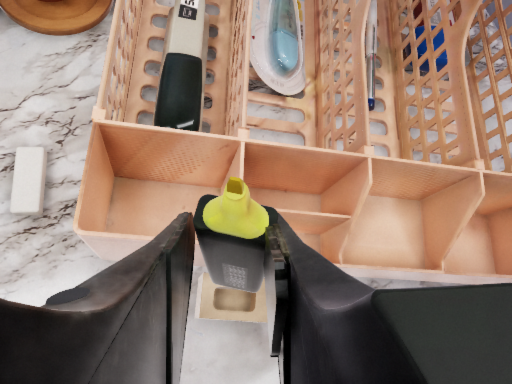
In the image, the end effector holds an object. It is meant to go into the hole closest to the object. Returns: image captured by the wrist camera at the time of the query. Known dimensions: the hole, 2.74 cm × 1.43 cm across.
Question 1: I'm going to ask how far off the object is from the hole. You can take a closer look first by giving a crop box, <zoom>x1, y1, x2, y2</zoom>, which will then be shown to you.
<zoom>140, 170, 350, 380</zoom>
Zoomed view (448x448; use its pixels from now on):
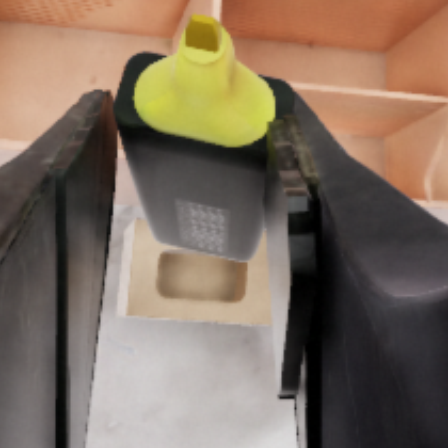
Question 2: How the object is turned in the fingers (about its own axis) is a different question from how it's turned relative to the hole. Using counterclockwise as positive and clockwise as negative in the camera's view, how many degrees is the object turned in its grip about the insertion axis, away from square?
-13°
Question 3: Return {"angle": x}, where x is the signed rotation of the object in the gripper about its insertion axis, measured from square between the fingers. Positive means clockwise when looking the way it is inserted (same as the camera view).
{"angle": 13}
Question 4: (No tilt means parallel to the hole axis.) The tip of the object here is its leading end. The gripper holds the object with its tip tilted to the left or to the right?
The tip is tilted to the right.
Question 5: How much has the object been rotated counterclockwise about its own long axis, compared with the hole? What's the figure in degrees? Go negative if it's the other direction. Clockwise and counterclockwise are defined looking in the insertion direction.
-10
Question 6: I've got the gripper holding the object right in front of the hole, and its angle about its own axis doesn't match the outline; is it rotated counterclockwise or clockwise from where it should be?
It's rotated 10° clockwise from where it should be.
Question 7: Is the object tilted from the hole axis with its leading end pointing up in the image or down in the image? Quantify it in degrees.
10° down
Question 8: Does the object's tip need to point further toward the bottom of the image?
No
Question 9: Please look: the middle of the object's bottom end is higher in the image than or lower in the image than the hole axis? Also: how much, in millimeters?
7.5 mm higher
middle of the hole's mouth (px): [202, 275]
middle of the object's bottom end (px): [207, 229]
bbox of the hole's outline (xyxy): [155, 247, 248, 303]
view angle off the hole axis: 11°
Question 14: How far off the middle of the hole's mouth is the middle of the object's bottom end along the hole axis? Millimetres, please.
Unclear when looking along the axis: about 43 to 70 mm. A side view would help.
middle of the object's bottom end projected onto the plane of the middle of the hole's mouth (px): [171, 249]
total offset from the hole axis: 12.3 mm
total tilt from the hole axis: 15°
